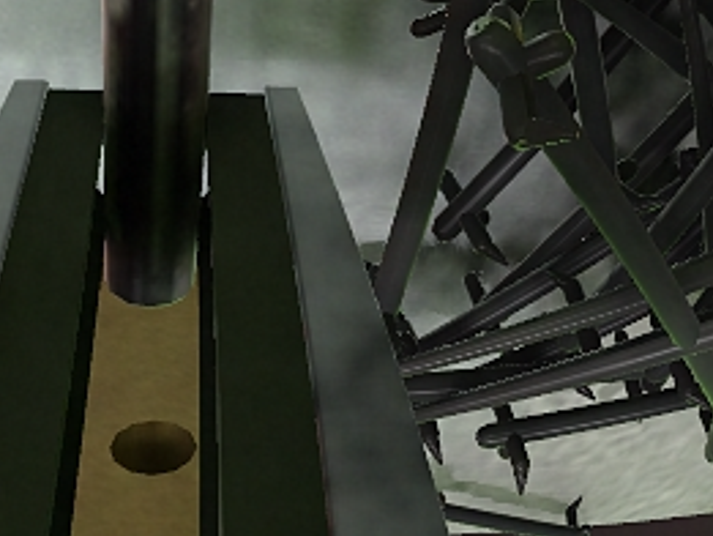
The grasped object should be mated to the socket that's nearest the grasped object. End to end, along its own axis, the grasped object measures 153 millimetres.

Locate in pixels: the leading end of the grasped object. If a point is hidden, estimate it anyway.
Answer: (149, 288)

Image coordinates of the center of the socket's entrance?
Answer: (153, 447)

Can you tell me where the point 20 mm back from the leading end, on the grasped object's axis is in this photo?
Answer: (153, 175)

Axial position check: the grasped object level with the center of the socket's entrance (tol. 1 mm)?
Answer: No

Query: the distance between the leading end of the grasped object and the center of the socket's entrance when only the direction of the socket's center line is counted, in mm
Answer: 34.2

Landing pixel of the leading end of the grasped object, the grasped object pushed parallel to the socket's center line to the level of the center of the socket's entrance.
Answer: (155, 429)

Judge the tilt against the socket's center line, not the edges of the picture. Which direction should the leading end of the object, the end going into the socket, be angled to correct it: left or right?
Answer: right

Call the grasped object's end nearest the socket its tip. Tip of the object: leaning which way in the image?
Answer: Left

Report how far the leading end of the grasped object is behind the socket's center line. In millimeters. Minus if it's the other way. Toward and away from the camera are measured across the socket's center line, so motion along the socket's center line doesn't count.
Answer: 3.7
